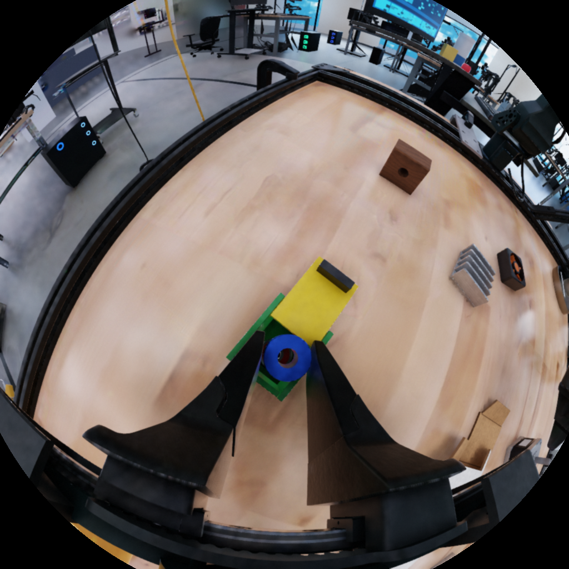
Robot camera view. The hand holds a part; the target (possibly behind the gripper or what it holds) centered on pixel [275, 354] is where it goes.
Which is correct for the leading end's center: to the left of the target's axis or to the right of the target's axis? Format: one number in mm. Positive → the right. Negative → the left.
+3.4

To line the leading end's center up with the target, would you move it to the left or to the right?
Left

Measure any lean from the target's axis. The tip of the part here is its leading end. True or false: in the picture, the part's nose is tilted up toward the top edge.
True

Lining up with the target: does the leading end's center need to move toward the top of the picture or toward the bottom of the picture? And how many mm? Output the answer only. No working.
Up, 0.8 mm

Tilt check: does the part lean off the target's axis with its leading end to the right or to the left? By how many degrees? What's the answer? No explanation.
Left, 0.3°
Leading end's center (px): (284, 355)
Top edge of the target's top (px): (275, 337)
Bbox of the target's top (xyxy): [258, 337, 292, 370]
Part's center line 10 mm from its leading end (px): (287, 357)
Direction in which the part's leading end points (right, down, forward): [-0.09, 0.23, 0.97]
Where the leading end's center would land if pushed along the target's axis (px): (281, 355)
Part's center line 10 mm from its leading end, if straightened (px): (286, 355)
